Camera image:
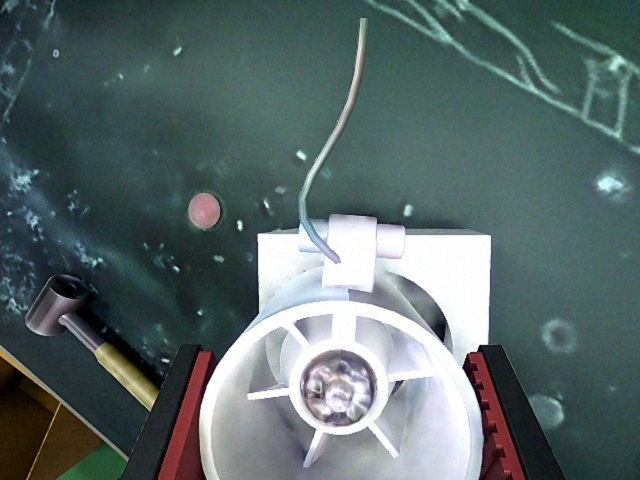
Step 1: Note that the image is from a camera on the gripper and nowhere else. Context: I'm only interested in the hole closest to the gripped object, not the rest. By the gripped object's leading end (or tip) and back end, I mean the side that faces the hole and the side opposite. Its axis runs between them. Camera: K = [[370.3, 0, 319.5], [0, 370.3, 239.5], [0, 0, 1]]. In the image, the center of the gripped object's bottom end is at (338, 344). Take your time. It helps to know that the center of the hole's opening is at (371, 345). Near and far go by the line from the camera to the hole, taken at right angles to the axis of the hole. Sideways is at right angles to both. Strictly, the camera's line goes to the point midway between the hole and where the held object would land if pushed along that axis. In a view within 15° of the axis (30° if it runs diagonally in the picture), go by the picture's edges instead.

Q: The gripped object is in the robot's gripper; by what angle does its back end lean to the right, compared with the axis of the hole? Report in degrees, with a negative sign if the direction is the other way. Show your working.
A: Leading end at (338, 344)
50 mm back along its center line: (338, 427)
If it were straight, that would be at (295, 424)
The difference has a component of 40.7 px to the right
At about 4.78 px/mm, that's 40.7 / 4.78 = 8.5 mm
Its back end leans asin(8.5 / 50) = 10° that way, so its leading end points to the left
Final answer: 10
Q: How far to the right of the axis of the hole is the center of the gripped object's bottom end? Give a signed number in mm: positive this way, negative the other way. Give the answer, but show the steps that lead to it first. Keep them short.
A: Leading end at (338, 344), hole at (371, 345)
Gap along the axis ≈ 12.6 mm
Pushed straight in, it lands at (344, 333)
Its miss has a component of 29.6 px to the left
Scale that way ≈ 2.71 px/mm
Offset = 29.6 / 2.71 = 10.9 mm
Final answer: -10.9
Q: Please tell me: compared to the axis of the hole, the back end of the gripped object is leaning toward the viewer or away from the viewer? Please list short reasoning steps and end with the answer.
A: If it were straight, the gripped object would be seen about 23° from end-on
It's seen about 20° from end-on
Its back end leans 23 - 20 = 3° toward the viewer, so its leading end points away from the viewer
Final answer: Toward
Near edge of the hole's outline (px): (400, 275)
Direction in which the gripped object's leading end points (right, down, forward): [0.05, -0.07, 1.00]
